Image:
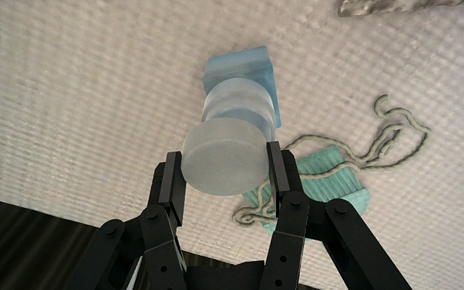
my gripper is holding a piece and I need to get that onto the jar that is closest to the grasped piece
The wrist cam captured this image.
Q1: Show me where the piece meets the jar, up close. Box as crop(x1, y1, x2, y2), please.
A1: crop(140, 70, 300, 230)
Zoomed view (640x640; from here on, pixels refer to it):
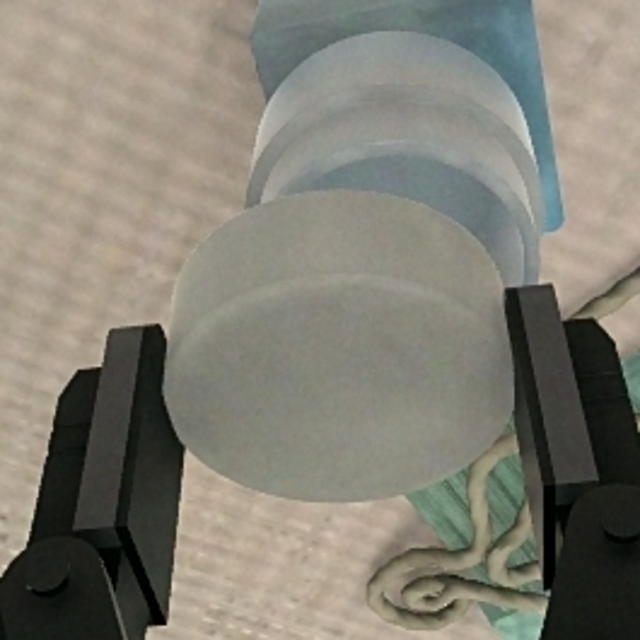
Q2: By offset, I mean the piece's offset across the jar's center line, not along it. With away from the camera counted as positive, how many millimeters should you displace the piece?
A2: -2.7 mm
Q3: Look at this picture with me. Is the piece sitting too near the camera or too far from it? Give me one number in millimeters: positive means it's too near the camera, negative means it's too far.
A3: -2.7 mm
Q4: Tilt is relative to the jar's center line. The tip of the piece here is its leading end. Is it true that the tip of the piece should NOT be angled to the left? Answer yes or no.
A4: yes
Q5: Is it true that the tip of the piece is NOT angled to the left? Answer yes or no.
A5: no
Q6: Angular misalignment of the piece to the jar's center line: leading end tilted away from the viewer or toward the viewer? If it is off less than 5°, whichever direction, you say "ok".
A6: Toward
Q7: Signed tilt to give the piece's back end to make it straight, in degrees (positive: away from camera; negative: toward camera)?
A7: -13.1°
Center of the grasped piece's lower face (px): (338, 312)
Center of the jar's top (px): (395, 273)
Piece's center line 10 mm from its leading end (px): (339, 361)
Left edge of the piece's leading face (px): (172, 315)
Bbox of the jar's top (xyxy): [252, 143, 540, 388]
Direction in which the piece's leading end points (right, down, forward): [-0.03, -0.72, 0.70]
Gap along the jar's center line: 6.9 mm
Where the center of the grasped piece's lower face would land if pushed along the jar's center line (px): (340, 287)
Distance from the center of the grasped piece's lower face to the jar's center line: 9.1 mm
